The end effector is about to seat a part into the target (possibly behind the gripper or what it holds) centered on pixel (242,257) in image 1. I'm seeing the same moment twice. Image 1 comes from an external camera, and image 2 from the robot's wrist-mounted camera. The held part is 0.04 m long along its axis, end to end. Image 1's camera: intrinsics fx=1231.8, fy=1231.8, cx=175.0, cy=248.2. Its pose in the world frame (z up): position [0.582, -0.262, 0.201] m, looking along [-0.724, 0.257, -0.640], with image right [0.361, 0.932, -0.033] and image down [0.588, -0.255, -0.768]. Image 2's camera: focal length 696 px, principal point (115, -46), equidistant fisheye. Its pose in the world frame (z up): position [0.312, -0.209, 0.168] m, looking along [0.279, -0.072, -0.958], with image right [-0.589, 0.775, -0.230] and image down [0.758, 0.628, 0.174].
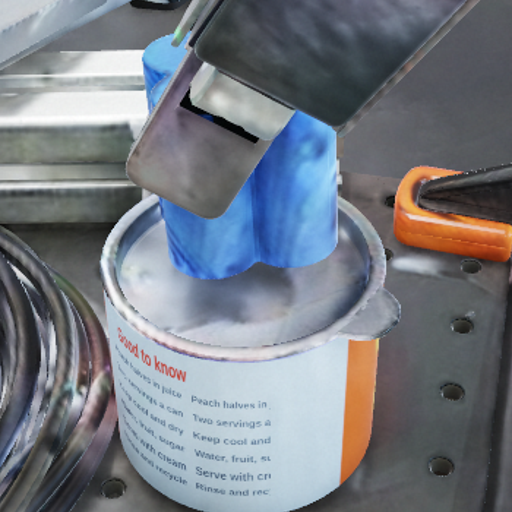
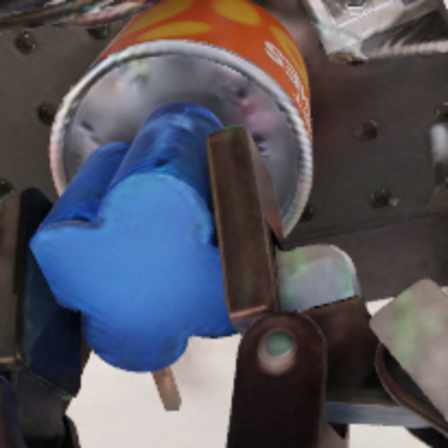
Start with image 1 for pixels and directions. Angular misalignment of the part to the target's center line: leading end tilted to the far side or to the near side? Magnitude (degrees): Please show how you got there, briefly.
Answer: If it were straight, the part would be seen about 51° from end-on
It's seen about 55° from end-on
Its tail end leans 55 - 51 = 4° to the far side, so its leading end points to the near side
So: Near side, 4°
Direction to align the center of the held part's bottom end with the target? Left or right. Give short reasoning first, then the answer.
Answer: Leading end at (246, 224), target at (242, 257)
Gap along the axis ≈ 9.5 mm
Pushed straight in, it lands at (246, 256)
Its miss has a component of 4.7 px right
Scale that way ≈ 4.41 px/mm
Offset = 4.7 / 4.41 = 1.1 mm
So: Left
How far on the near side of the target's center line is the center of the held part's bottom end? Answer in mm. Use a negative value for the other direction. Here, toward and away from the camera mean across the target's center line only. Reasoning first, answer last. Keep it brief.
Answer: Image 1: leading end at (246, 224), target at (242, 257)
Image 2: leading end at (174, 190), target at (177, 168)
Let g be the gap along the axis, d the offset away from image 1's camera, and s the offset to the right in image 1
s ≈ 1.1 mm
In image 1 it looks 7.4 mm out along the axis: 0.76 g + 0.65 d = 7.4
In image 2 it looks 5.1 mm out along the axis: 0.48 g - 0.6 d + 0.64 s = 5.1
Solving: g = 9.5 mm, d = 0.3 mm
So: -0.3
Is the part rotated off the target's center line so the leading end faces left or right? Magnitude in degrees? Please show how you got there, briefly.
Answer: Leading end at (246, 224)
10 mm back along its center line: (244, 187)
If it were straight, that would be at (247, 188)
The difference has a component of 2.9 px left
At about 4.61 px/mm, that's 2.9 / 4.61 = 0.6 mm
Its tail end leans asin(0.6 / 10) = 3° that way, so its leading end points right
So: Right, 3°
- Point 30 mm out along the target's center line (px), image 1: (242, 149)
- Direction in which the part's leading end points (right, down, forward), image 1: [0.09, 0.80, 0.59]
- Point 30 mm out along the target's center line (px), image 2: (155, 235)
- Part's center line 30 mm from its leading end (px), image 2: (153, 255)
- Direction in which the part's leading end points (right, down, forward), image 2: [0.21, -0.09, 0.97]
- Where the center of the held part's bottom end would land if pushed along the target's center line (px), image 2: (180, 172)
